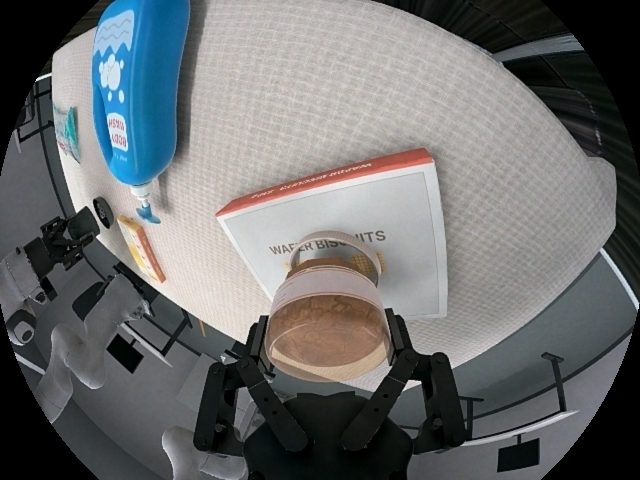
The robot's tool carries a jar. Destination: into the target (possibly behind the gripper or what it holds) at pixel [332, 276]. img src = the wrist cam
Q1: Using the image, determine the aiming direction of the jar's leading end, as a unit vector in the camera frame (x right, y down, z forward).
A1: [0.01, -0.48, 0.88]
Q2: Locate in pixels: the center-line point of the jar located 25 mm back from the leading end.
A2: [327, 316]
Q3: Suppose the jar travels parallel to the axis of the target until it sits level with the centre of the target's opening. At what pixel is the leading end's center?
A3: [331, 279]
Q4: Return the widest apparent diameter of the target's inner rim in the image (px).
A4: 88
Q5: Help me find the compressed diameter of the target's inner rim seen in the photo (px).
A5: 60
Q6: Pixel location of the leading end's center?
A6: [326, 294]
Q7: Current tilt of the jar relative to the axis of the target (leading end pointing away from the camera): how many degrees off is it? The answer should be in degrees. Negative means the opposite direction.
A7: 11
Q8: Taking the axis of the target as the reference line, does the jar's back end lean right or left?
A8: Right
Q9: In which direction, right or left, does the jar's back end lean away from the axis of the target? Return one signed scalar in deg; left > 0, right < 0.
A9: -13
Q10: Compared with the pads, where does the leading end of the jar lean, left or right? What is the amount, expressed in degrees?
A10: 0°
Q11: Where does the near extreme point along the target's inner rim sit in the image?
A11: [343, 243]
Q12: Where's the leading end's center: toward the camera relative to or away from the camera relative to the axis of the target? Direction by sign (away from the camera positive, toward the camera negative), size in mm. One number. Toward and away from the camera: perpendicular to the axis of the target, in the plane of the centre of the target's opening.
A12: 4.0
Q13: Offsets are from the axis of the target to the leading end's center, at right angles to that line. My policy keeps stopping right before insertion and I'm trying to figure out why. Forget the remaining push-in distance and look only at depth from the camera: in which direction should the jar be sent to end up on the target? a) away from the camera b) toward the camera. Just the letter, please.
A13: b
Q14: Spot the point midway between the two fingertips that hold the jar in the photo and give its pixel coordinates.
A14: [326, 316]
